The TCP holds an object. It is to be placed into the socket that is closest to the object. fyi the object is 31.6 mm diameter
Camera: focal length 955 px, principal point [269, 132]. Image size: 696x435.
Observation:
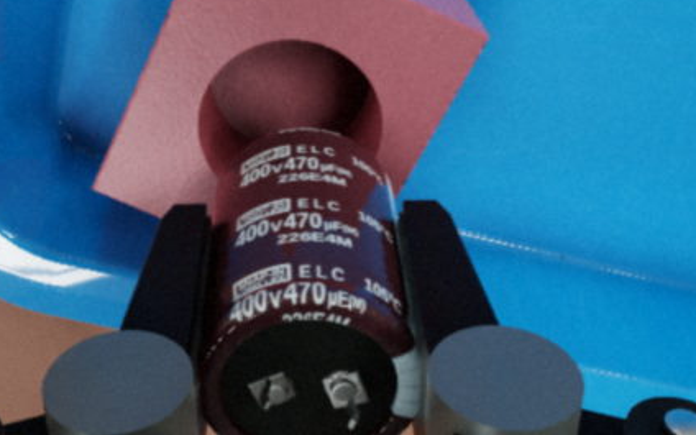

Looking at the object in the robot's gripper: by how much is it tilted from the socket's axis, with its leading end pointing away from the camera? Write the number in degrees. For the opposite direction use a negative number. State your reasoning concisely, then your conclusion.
If it were straight, the object would be seen about 27° from end-on
It's seen about 33° from end-on
Its rear end leans 33 - 27 = 6° farther from the camera, so its leading end points closer to the camera
=> -6
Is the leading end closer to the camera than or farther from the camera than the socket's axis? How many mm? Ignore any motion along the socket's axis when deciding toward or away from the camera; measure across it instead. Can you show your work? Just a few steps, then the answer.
Leading end at [303, 203], socket at [290, 128]
Gap along the axis ≈ 3.6 mm
Pushed straight in, it lands at [303, 194]
Its miss has a component of 66.6 px farther from the camera
Scale that way ≈ 5.09 px/mm
Offset = 66.6 / 5.09 = 13.1 mm
=> 13.1 mm farther
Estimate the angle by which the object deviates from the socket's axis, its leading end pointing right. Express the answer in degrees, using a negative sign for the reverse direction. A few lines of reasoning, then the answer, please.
Leading end at [303, 203]
50 mm back along its center line: [309, 410]
If it were straight, that would be at [308, 380]
The difference has a component of 1.3 px right
At about 7.65 px/mm, that's 1.3 / 7.65 = 0.2 mm
Its rear end leans asin(0.2 / 50) = 0° that way
=> 0
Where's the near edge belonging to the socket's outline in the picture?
[288, 39]
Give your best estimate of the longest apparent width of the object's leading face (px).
178
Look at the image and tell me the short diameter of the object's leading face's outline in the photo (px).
148
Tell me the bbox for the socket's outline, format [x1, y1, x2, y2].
[198, 40, 382, 209]
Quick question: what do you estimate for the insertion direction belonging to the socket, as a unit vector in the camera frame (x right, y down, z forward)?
[0.02, -0.39, 0.92]
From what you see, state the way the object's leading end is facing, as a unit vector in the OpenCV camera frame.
[0.02, -0.48, 0.88]
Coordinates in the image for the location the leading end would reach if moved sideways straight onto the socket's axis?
[289, 136]
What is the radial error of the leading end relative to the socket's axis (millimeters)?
13.3
